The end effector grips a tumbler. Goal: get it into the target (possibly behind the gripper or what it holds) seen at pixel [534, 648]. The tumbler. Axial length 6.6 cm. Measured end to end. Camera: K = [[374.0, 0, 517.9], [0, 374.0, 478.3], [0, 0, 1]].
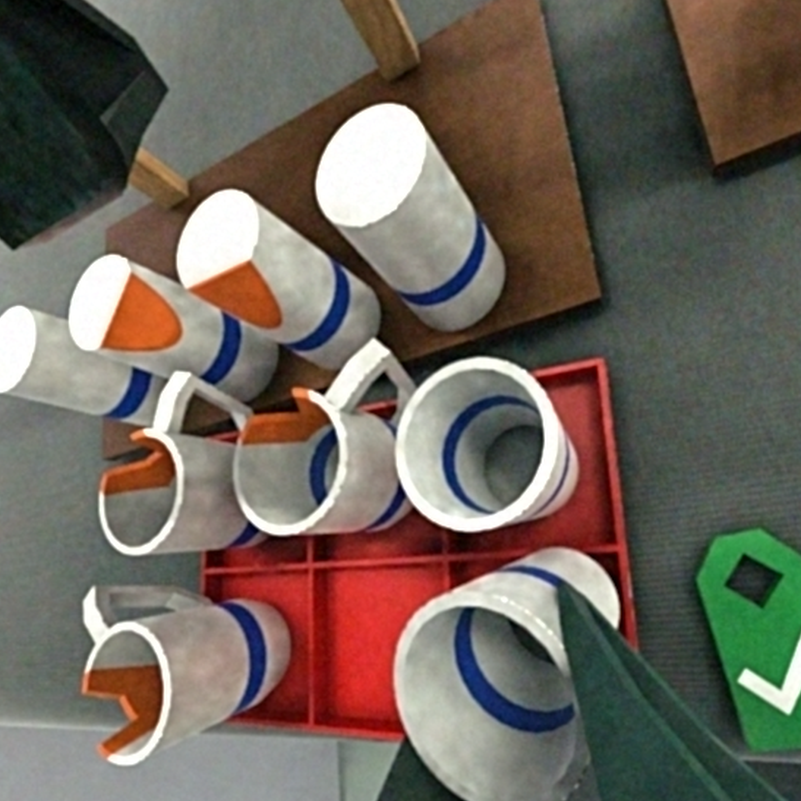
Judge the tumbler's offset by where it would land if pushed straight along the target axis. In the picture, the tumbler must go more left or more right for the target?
More left
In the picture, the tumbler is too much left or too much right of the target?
Too much right
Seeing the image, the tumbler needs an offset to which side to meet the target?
The left
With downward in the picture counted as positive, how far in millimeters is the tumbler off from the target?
-20 mm
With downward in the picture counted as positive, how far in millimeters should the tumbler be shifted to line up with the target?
+20 mm
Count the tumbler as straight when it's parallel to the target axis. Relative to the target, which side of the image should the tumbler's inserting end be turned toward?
Left
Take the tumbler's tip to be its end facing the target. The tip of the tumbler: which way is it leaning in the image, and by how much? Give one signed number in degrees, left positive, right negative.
-6°
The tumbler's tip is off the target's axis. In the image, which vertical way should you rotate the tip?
Down
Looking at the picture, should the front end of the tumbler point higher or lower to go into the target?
lower
